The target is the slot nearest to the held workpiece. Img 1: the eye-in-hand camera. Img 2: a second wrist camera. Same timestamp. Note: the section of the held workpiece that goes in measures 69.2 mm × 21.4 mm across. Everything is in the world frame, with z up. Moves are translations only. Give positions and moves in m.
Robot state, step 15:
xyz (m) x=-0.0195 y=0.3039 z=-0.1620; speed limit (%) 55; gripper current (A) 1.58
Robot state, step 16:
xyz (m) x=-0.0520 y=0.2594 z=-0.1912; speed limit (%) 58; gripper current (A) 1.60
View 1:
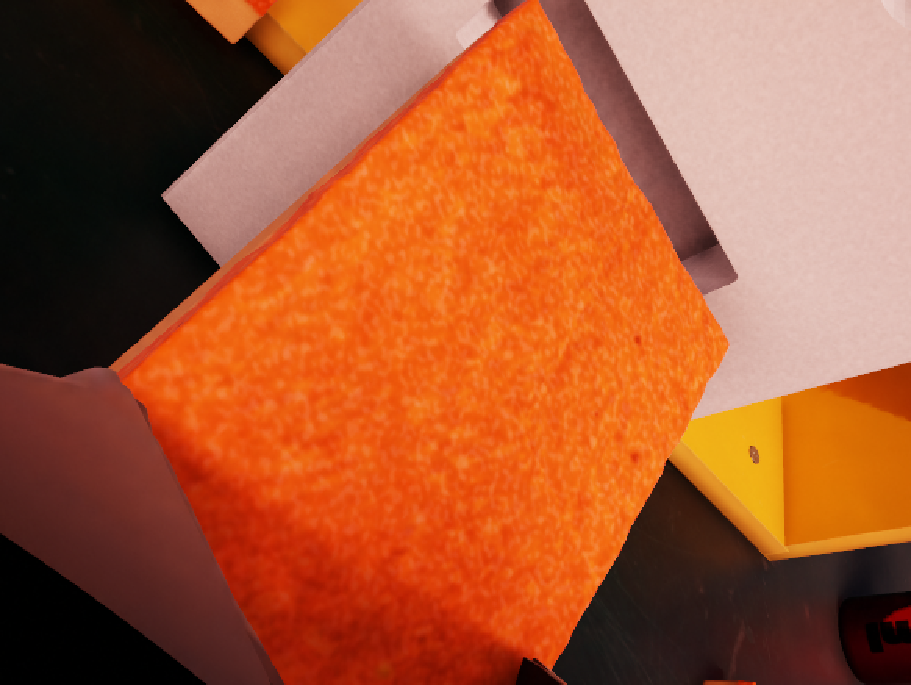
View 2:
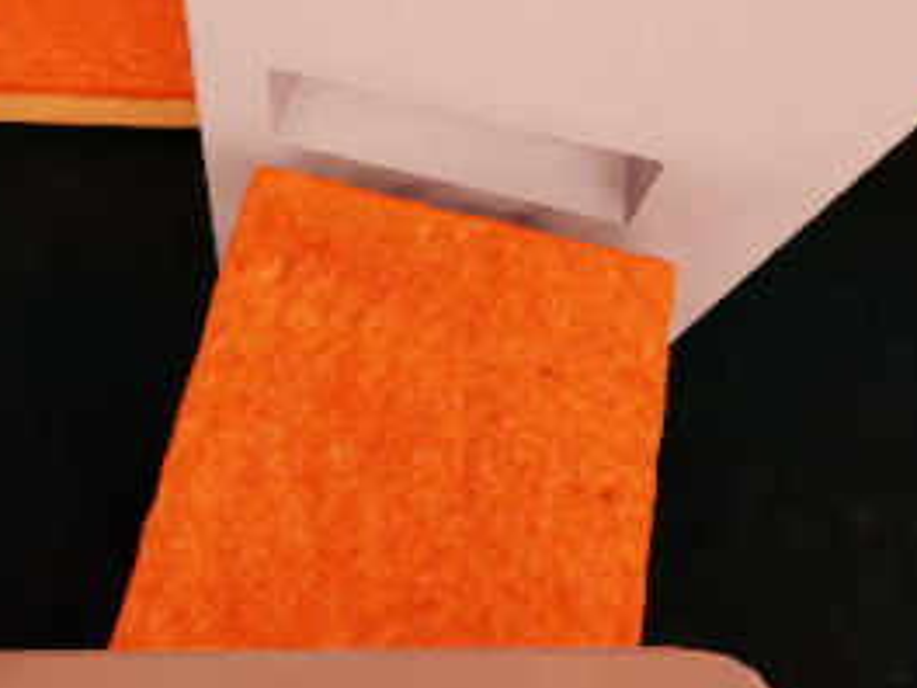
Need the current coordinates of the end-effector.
x=-0.0520 y=0.2594 z=-0.1912
